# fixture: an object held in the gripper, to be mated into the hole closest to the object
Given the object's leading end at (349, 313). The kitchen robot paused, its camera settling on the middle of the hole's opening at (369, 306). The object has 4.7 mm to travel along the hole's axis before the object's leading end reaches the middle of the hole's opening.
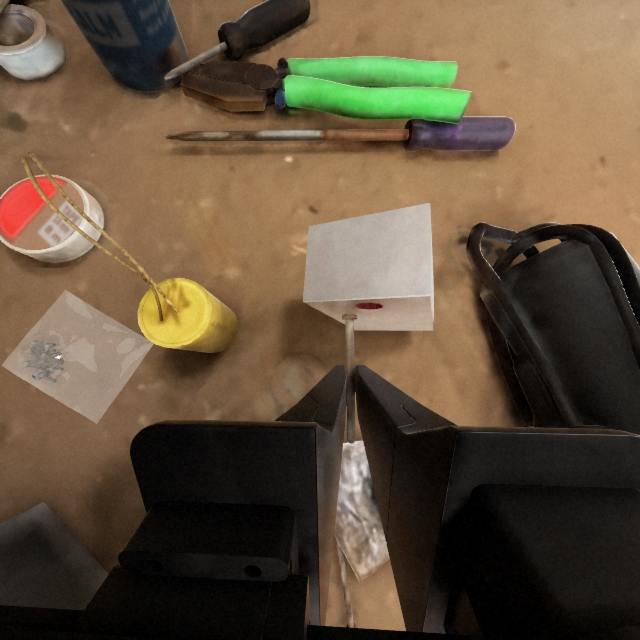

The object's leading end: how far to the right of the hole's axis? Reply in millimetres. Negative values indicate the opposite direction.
-8.6
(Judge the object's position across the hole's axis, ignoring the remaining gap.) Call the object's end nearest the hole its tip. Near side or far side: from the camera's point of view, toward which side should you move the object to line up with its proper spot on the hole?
Far side
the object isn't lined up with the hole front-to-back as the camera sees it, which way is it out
forward, toward the camera
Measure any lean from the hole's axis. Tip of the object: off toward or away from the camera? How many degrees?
Toward, 10.7°
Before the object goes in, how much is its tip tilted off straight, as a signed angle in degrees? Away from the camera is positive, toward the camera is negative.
-10.7°
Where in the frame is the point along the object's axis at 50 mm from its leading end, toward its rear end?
(351, 429)
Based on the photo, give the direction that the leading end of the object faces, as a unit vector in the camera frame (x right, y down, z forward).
[-0.01, -1.00, 0.00]
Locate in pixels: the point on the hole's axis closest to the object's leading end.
(369, 316)
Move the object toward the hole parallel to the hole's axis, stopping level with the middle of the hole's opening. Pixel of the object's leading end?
(350, 303)
